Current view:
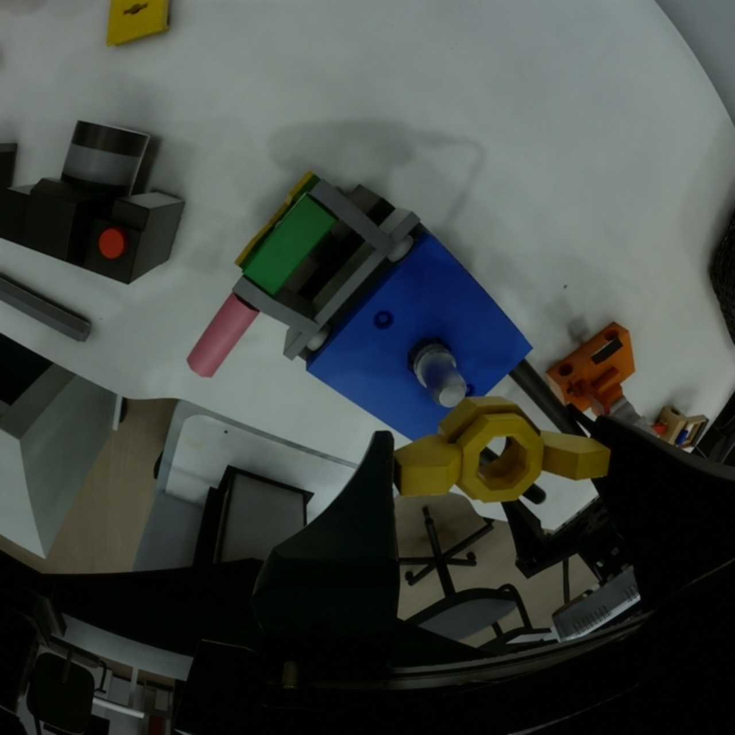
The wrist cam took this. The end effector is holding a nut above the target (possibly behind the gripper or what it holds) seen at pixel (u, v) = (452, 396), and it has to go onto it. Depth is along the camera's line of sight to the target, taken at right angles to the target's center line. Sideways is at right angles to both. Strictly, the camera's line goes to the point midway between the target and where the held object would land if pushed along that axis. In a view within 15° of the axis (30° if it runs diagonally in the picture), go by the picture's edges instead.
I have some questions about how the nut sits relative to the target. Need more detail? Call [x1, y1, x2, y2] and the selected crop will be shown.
[340, 360, 580, 600]
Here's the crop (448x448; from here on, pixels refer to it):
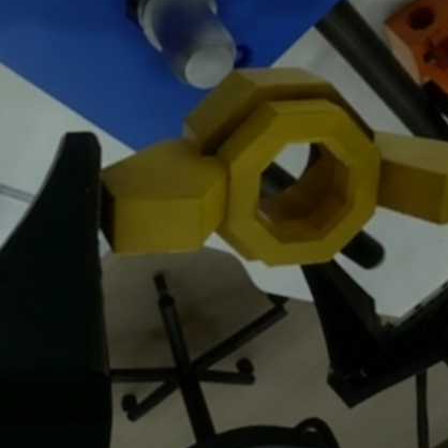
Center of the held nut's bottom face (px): (261, 148)
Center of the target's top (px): (209, 67)
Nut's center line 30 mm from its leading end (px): (313, 197)
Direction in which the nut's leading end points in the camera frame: [0.00, -0.08, 1.00]
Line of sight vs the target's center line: 39 deg
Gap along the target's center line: 26 mm
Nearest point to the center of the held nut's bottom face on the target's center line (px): (250, 136)
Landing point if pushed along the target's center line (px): (220, 79)
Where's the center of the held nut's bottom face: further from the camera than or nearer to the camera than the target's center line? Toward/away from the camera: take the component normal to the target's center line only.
Further
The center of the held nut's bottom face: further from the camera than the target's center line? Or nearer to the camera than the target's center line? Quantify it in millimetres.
Further, 5 mm
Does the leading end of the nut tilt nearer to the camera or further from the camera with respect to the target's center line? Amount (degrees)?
Further, 25 deg
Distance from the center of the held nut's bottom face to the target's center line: 5 mm
